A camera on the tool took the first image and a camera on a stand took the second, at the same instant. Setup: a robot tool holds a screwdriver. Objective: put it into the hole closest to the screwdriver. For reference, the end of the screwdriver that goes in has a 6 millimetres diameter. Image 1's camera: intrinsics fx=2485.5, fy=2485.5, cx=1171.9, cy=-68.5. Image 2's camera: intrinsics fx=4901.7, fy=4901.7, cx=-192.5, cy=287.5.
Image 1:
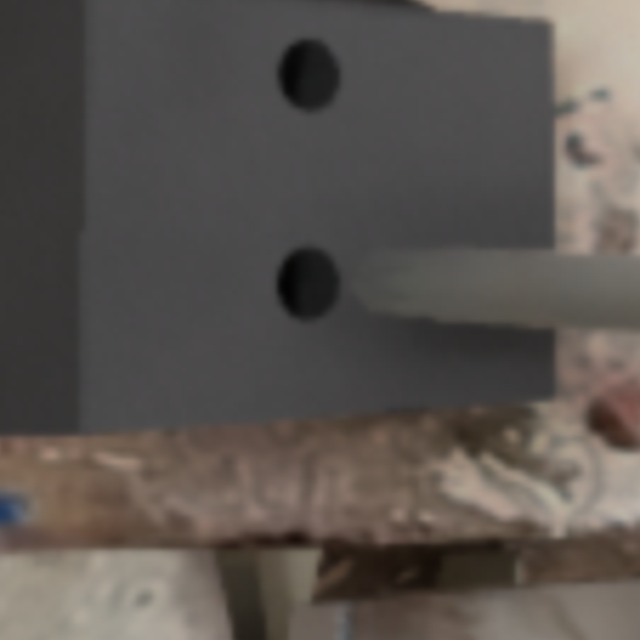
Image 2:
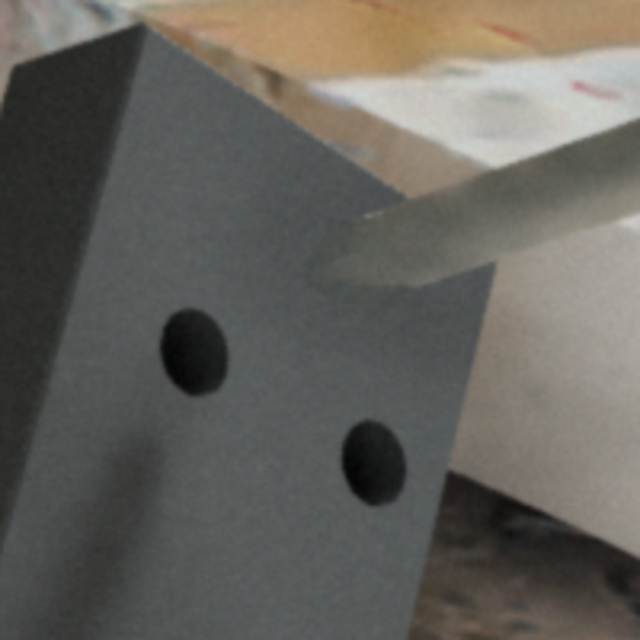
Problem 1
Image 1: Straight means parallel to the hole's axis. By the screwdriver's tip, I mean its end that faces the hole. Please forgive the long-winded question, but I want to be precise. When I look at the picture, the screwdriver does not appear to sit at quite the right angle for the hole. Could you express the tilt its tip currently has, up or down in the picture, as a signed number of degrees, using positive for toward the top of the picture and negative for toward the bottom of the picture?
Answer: +4°
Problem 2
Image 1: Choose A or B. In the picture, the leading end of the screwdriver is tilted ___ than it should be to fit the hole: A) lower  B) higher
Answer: B
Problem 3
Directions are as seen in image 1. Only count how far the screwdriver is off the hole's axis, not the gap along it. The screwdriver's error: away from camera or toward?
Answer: Toward the camera.
